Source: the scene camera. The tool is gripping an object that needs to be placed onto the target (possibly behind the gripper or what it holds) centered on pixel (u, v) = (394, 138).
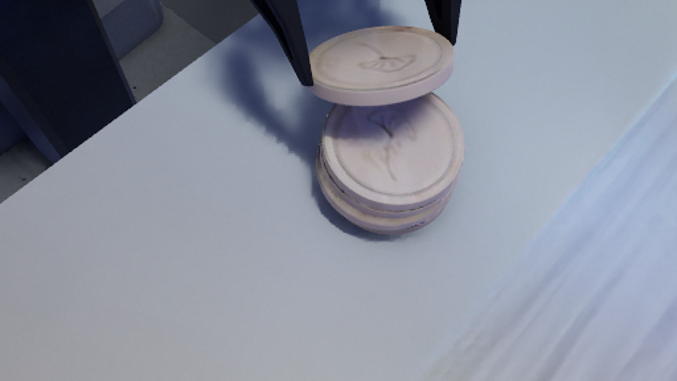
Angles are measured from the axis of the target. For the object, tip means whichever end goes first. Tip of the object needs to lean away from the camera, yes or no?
Yes

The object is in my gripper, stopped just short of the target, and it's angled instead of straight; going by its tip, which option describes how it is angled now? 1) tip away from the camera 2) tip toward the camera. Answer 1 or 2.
2

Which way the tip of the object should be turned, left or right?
It should be turned to the left.

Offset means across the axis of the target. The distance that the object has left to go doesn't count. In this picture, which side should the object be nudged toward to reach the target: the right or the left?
It should be nudged toward the right.

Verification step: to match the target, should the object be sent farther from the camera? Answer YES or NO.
NO

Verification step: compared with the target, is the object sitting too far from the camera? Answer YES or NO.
YES

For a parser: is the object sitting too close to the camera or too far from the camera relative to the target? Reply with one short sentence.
It is too far from the camera.
